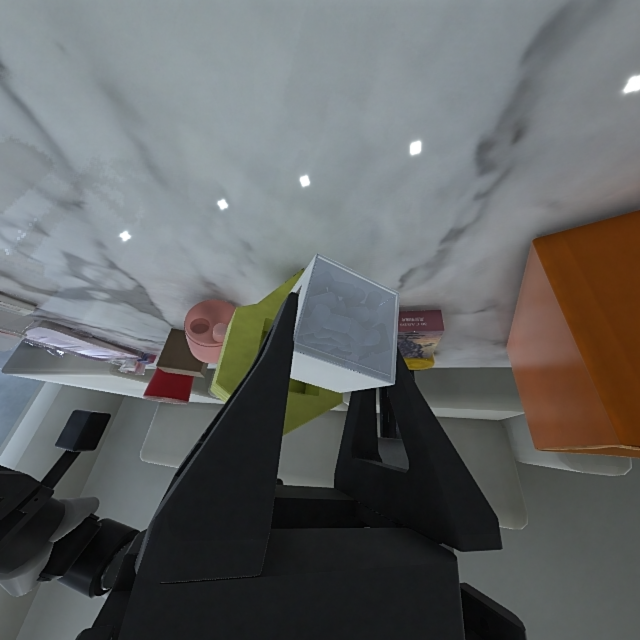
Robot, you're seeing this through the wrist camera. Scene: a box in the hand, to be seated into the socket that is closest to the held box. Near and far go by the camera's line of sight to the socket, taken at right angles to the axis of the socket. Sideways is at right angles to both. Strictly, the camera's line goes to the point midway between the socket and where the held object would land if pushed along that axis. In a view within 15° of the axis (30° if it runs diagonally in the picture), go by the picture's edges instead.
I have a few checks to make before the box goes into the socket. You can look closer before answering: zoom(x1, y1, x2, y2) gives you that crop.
zoom(210, 300, 420, 510)
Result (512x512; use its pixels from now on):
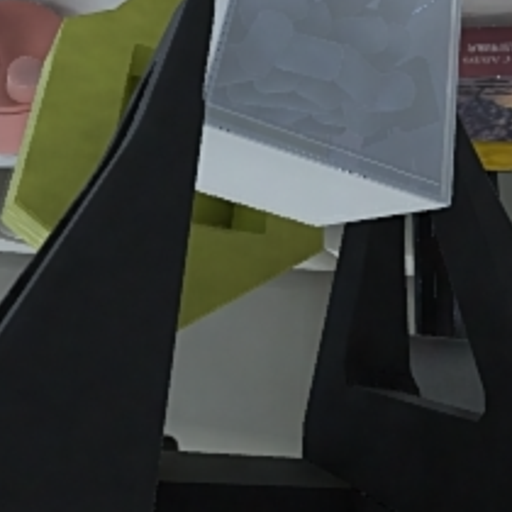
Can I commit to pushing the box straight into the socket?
Not yet. Swing the box's back end 4 degrees to the far side, pivoting on its leading end. Twist it 6 degrees counterclockwise, as seen from its back end. Then push it straight in.
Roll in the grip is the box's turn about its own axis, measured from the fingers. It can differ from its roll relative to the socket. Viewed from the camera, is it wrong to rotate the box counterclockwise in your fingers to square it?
No
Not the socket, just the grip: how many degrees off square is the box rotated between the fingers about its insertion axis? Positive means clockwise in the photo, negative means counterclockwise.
4°
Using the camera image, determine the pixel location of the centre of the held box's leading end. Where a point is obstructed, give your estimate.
(250, 106)
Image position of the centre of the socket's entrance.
(199, 138)
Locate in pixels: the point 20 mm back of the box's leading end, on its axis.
(289, 81)
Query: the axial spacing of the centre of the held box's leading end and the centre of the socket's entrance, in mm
31
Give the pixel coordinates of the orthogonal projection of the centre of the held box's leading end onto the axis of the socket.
(251, 106)
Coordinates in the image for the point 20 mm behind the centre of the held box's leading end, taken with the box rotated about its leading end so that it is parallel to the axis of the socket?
(295, 79)
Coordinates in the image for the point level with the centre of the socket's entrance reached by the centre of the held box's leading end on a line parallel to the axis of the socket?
(198, 138)
